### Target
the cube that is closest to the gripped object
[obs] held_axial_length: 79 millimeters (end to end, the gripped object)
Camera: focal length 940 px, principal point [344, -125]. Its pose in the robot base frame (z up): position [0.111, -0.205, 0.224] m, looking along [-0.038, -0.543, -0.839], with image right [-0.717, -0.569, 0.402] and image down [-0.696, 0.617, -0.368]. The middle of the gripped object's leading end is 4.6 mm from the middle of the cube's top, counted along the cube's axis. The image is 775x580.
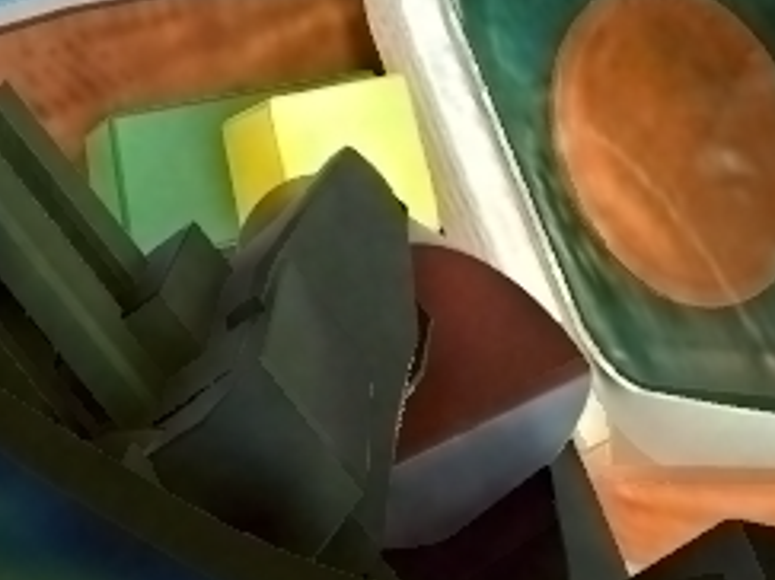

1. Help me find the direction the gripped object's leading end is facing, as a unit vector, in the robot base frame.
[-0.03, -0.29, -0.96]

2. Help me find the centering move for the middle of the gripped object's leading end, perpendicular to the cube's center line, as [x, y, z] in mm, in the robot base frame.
[2.0, -18.7, 0.0]

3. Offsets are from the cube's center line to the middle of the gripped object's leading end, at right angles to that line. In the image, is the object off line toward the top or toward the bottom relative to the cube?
Toward the bottom

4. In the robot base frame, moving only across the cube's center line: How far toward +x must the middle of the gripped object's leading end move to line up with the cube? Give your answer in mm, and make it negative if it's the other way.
2.0

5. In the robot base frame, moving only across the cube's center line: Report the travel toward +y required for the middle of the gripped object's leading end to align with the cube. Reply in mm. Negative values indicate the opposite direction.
-18.7

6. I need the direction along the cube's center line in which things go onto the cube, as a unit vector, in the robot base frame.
[0.00, 0.00, -1.00]

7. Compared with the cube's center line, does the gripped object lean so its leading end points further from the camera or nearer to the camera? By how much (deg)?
Further, 14°

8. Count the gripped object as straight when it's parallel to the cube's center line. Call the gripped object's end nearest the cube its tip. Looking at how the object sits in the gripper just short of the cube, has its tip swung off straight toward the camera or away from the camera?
Its tip has swung 14° away from the camera.

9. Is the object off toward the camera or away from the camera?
toward the camera

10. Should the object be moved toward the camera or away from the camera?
away from the camera
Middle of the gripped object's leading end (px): [315, 256]
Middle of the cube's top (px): [357, 164]
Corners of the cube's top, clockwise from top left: [267, 97], [406, 70], [446, 230], [302, 271]
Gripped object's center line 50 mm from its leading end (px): [386, 342]
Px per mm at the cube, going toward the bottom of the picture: 5.7
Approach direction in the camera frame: [-0.40, 0.37, 0.84]
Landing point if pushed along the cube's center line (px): [305, 257]
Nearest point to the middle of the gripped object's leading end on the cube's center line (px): [368, 161]
